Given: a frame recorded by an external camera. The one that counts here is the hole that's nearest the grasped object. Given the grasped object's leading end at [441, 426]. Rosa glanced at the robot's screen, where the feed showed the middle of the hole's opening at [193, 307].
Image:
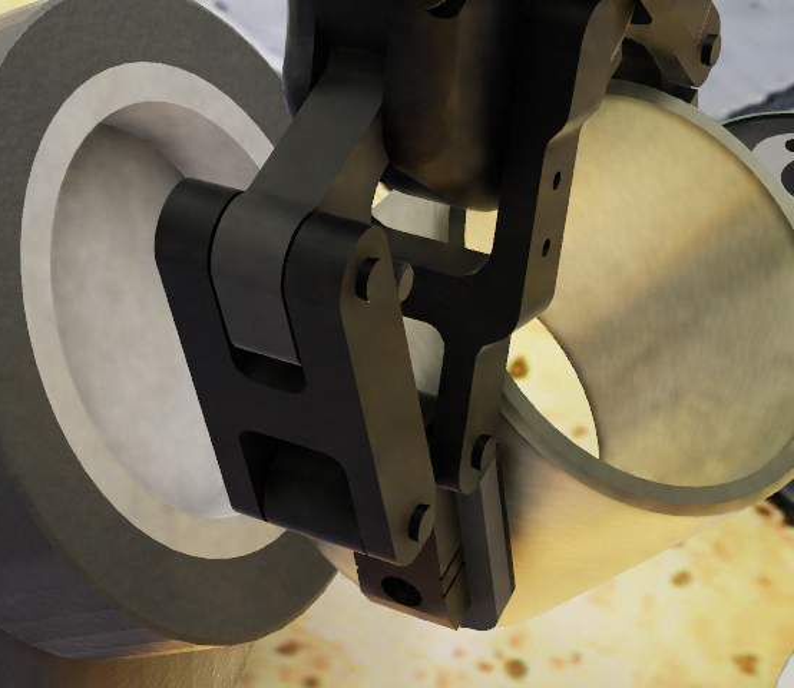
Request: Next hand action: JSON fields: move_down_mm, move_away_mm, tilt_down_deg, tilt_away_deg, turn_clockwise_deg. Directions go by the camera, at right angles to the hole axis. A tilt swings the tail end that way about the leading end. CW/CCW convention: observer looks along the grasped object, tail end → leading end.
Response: {"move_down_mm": -27.7, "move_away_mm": -21.5, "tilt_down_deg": 15, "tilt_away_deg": 23, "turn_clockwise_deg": 0}
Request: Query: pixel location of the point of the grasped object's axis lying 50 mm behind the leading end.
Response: [608, 312]
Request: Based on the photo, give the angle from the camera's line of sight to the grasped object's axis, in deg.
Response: 37 degrees
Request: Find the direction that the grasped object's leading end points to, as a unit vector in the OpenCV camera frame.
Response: [-0.42, 0.37, 0.83]
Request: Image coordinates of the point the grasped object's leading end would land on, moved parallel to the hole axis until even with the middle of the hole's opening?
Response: [301, 453]
